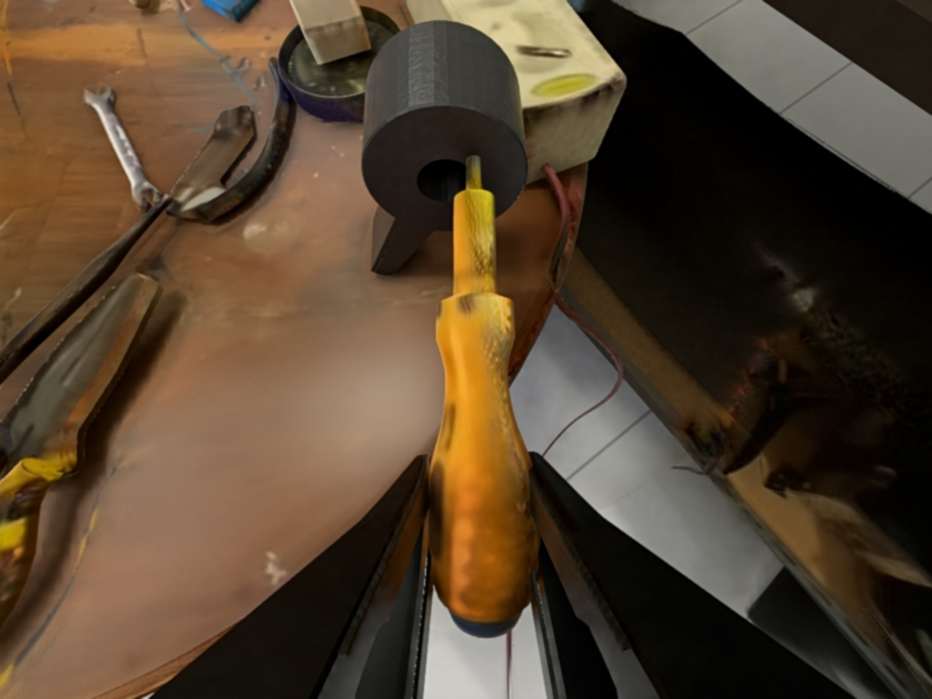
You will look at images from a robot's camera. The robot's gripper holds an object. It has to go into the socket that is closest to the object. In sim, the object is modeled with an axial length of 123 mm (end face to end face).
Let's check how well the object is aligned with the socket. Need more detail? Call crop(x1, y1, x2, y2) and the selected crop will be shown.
crop(350, 50, 600, 300)
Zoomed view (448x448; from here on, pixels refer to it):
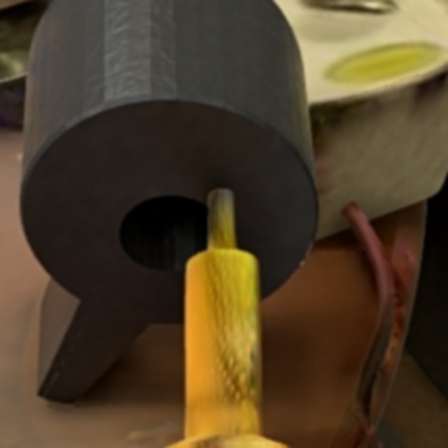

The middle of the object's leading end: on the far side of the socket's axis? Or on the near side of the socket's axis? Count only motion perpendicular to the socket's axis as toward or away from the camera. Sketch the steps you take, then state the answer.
Leading end at (221, 196), socket at (171, 237)
Gap along the axis ≈ 0.7 mm
Pushed straight in, it lands at (221, 193)
Its miss has a component of 42.7 px to the near side
Scale that way ≈ 4.82 px/mm
Offset = 42.7 / 4.82 = 8.9 mm
Answer: Near side

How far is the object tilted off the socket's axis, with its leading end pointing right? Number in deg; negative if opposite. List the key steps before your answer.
Leading end at (221, 196)
30 mm back along its center line: (224, 387)
If it were straight, that would be at (230, 367)
The difference has a component of 4.2 px left
At about 6.79 px/mm, that's 4.2 / 6.79 = 0.6 mm
Its tail end leans asin(0.6 / 30) = 1° that way, so its leading end points right
Answer: 1

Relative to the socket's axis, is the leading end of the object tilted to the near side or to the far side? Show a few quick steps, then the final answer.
If it were straight, the object would be seen about 45° from end-on
It's seen about 59° from end-on
Its tail end leans 59 - 45 = 14° to the far side, so its leading end points to the near side
Answer: Near side

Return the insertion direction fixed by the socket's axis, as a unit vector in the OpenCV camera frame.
[-0.04, -0.96, 0.27]

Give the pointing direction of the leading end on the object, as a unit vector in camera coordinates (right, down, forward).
[-0.02, -1.00, 0.03]
